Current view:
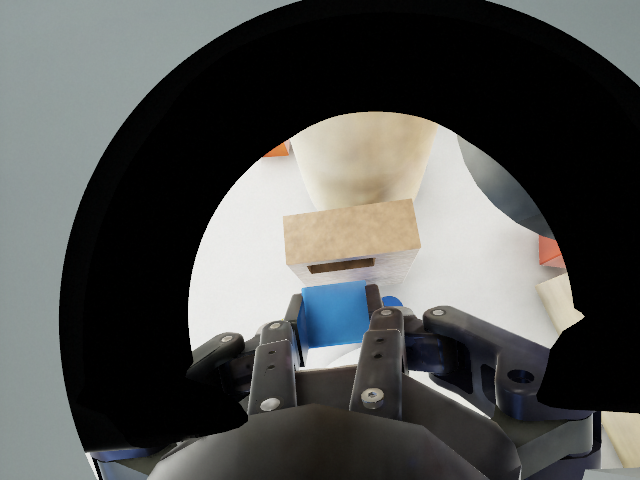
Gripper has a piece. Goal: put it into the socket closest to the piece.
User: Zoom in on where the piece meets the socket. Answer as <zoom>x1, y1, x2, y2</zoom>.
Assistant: <zoom>240, 210, 400, 370</zoom>
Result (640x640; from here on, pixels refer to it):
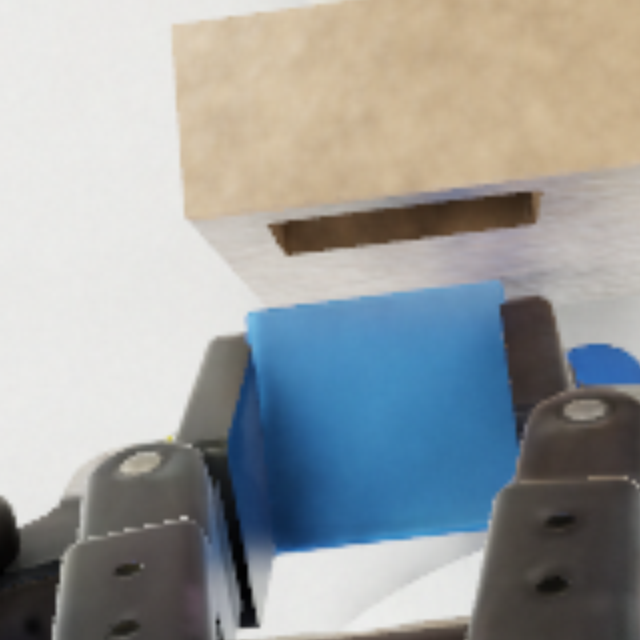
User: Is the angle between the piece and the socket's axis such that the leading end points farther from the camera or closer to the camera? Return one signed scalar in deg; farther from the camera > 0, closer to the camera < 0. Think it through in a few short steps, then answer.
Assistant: If it were straight, the piece would be seen about 79° from end-on
It's seen about 81° from end-on
Its back end leans 81 - 79 = 2° farther from the camera, so its leading end points closer to the camera
Answer: -2
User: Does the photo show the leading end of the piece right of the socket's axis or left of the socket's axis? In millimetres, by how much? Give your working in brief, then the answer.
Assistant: Leading end at (371, 303), socket at (406, 224)
Gap along the axis ≈ 11.9 mm
Pushed straight in, it lands at (362, 215)
Its miss has a component of 43.3 px left
Scale that way ≈ 7.39 px/mm
Offset = 43.3 / 7.39 = 5.9 mm
Answer: left, 5.9 mm
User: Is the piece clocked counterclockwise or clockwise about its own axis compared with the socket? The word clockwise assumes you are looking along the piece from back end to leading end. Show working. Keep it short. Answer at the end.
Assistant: Across its leading end, its midline runs from (246, 317) to (497, 288)
Matched to the socket, that would run from (247, 319) to (497, 286)
So it's rolled about 5° clockwise
Answer: clockwise
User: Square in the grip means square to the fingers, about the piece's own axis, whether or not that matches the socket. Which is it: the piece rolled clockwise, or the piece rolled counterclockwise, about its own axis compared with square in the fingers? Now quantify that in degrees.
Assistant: clockwise, 6 degrees
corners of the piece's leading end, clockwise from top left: (241, 307), (503, 276), (491, 299), (250, 327)
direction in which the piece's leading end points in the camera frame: [-0.11, -0.95, 0.29]
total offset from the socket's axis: 10.0 mm
